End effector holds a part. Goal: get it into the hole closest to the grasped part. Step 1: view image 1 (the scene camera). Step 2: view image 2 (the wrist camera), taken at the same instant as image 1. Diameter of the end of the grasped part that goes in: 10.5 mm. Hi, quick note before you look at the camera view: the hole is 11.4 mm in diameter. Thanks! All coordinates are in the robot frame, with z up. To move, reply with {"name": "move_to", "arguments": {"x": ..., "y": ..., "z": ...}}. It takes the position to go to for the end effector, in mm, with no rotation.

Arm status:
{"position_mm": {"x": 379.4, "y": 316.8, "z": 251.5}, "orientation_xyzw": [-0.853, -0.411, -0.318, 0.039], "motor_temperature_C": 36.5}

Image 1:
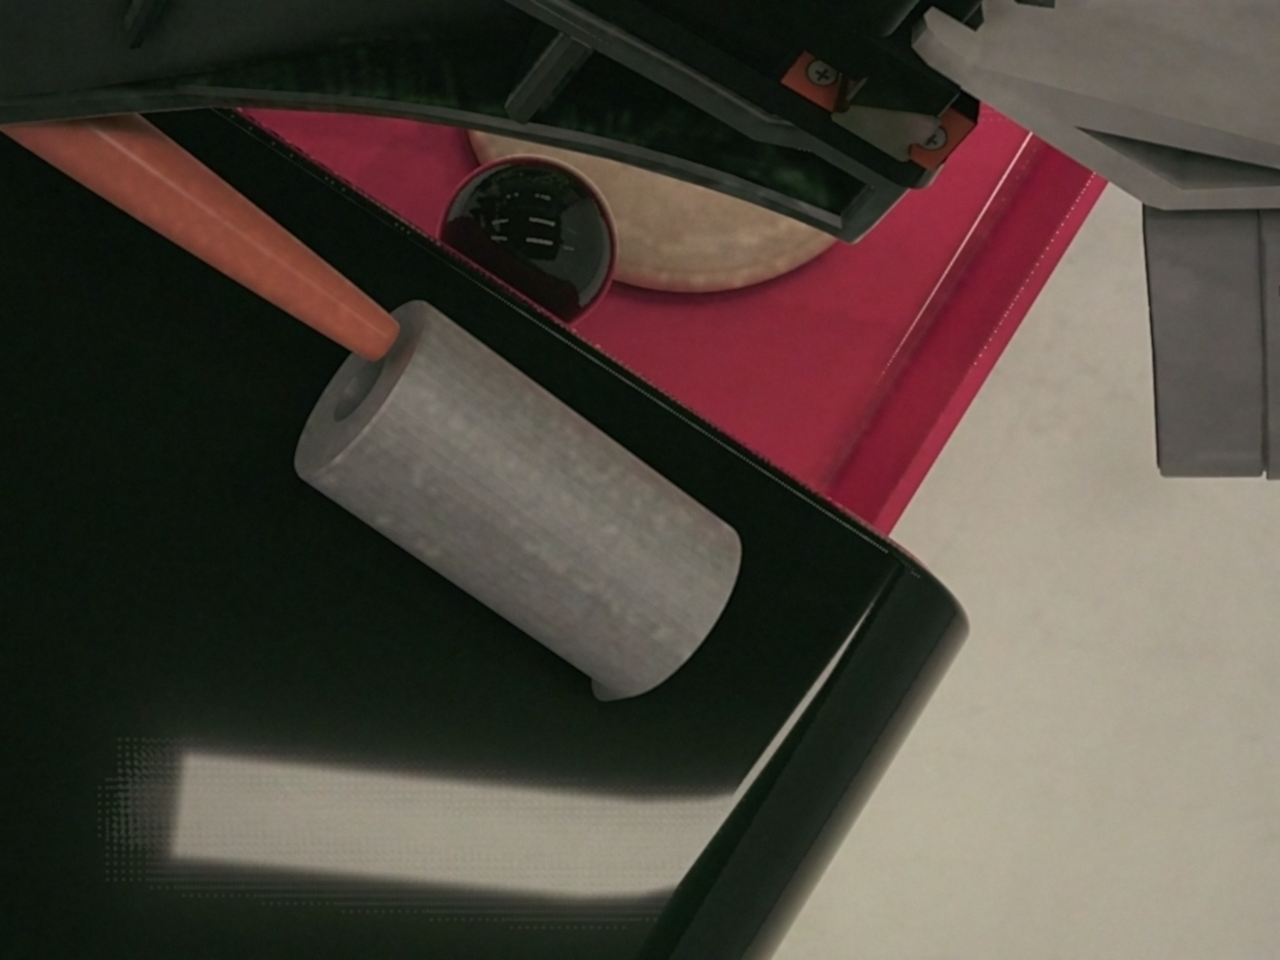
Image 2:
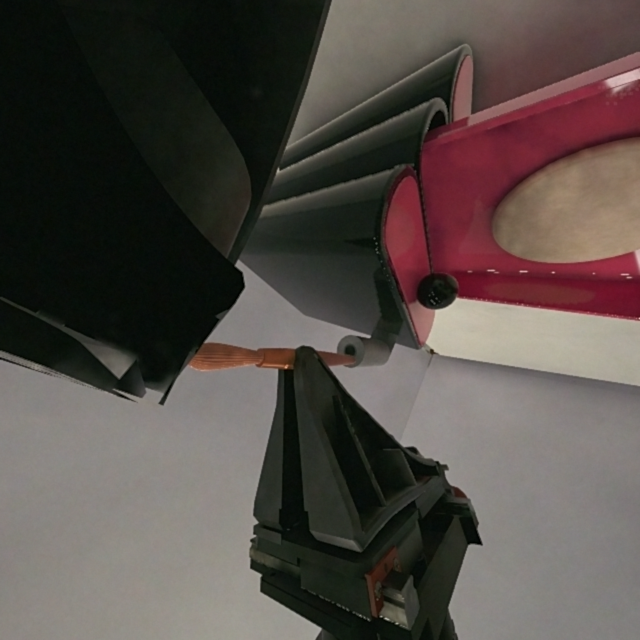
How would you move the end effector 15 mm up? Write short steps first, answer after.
Now at {"x": 379.4, "y": 316.8, "z": 251.5}
Move by {"x": 0.0, "y": 0.0, "z": 15.0}
x: 379.4 + 0.0 = 379.4
y: 316.8 + 0.0 = 316.8
z: 251.5 + 15.0 = 266.5
Answer: {"name": "move_to", "arguments": {"x": 379.4, "y": 316.8, "z": 266.5}}
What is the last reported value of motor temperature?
36.5 C
